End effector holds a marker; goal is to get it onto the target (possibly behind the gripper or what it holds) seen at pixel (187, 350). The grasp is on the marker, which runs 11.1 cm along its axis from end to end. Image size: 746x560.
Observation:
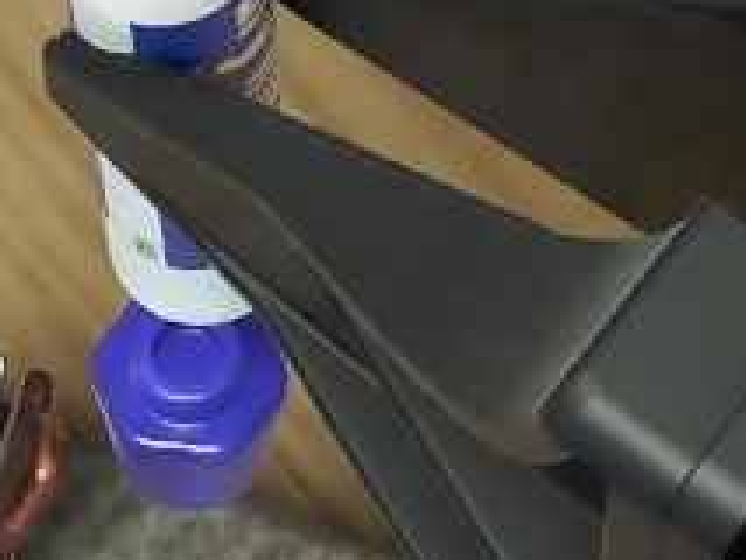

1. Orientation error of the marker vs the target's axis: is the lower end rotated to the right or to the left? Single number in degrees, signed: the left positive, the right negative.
-1
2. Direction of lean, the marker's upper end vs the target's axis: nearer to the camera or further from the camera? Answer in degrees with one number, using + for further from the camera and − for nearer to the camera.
1
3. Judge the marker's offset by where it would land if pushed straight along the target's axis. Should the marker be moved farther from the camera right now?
No
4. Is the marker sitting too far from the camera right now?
Yes
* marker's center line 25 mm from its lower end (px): (190, 146)
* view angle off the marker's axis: 19 degrees
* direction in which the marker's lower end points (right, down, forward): [0.07, 0.32, 0.95]
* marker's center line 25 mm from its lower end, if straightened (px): (197, 150)
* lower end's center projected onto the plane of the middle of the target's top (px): (208, 339)
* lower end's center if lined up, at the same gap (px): (180, 248)
